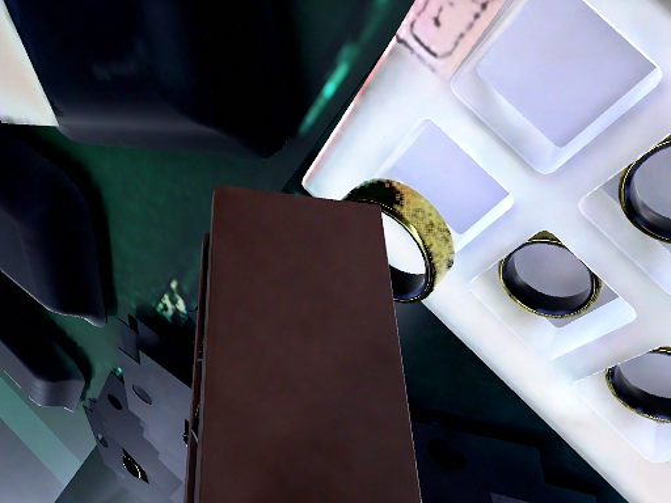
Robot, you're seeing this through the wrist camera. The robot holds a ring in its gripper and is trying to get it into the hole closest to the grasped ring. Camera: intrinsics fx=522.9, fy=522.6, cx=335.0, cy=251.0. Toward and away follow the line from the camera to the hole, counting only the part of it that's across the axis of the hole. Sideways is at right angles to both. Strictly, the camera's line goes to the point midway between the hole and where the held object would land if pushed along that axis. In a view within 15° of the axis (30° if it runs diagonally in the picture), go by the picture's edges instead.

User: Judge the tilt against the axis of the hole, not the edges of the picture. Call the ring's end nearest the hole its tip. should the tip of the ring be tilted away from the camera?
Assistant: yes
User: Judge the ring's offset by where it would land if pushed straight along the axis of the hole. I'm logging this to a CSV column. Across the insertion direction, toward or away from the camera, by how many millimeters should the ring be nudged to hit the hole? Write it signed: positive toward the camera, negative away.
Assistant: -9.2
